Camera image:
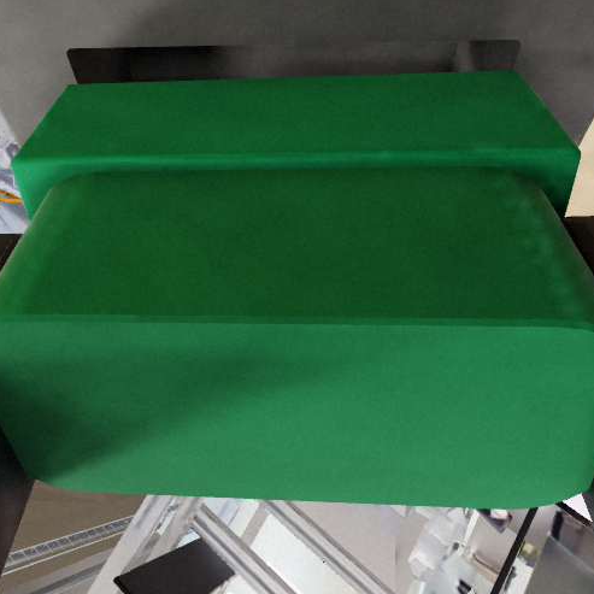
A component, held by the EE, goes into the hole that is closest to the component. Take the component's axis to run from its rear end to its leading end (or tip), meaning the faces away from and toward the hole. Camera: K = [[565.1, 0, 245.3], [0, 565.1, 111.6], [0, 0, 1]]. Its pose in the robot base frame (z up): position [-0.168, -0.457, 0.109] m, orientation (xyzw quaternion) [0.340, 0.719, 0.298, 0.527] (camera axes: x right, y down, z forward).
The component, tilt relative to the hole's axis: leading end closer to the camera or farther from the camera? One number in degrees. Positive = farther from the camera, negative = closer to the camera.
+15
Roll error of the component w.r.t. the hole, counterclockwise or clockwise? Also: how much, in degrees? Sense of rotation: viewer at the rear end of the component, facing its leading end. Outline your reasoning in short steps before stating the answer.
Across its leading end, its midline runs from (86, 171) to (503, 165)
Matched to the hole, that would run from (85, 168) to (502, 169)
So it's rolled about 1° counterclockwise
Final answer: 1 deg counterclockwise
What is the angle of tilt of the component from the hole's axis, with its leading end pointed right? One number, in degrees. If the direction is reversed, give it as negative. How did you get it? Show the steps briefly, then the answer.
Leading end at (287, 168)
30 mm back along its center line: (285, 335)
If it were straight, that would be at (288, 373)
The difference has a component of 2.9 px left
At about 9.09 px/mm, that's 2.9 / 9.09 = 0.3 mm
Its rear end leans asin(0.3 / 30) = 1° that way, so its leading end points right
Final answer: +1
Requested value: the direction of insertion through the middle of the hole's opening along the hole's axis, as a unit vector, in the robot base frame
[0.54, -0.33, -0.77]
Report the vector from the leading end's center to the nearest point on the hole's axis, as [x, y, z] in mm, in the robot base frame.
[0.3, 0.2, 0.1]
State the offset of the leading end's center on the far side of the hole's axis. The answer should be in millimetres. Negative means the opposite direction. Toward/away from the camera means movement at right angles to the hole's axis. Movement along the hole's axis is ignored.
-0.4
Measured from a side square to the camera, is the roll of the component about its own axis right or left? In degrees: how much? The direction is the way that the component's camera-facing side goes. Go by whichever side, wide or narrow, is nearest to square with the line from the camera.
3 deg left
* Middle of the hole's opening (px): (287, 124)
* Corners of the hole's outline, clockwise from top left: (64, 48), (523, 39), (470, 187), (115, 187)
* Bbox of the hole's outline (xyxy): [64, 39, 523, 187]
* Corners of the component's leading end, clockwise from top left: (63, 83), (522, 69), (488, 244), (106, 245)
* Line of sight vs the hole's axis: 46 deg
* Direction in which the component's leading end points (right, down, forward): [0.07, -0.50, 0.86]
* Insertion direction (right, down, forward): [0.05, -0.71, 0.70]
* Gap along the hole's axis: 9.6 mm
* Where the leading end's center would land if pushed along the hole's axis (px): (287, 123)
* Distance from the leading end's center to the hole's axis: 0.4 mm
